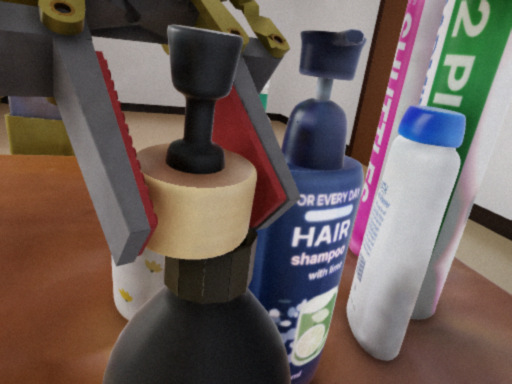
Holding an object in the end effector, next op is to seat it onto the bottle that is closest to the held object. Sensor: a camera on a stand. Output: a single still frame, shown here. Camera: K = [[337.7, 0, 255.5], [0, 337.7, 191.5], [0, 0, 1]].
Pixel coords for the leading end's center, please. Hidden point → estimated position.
[190, 225]
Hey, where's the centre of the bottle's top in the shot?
[211, 229]
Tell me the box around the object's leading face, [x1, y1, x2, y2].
[129, 198, 247, 261]
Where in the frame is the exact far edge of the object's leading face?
[193, 198]
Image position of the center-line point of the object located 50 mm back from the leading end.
[203, 63]
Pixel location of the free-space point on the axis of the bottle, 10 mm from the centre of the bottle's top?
[213, 203]
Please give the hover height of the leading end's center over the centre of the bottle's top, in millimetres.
3.4 mm
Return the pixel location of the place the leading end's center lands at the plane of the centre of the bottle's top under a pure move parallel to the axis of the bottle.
[190, 234]
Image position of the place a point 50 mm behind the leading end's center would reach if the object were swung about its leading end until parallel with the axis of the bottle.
[198, 61]
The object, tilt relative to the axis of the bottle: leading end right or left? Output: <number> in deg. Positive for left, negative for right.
+2
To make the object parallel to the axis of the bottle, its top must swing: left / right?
Left
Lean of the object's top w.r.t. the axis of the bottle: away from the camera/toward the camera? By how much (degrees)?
Toward, 5 degrees
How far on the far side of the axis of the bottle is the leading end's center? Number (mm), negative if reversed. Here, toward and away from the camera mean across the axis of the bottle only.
-4.0
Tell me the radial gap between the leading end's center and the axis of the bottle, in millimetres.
8.2 mm
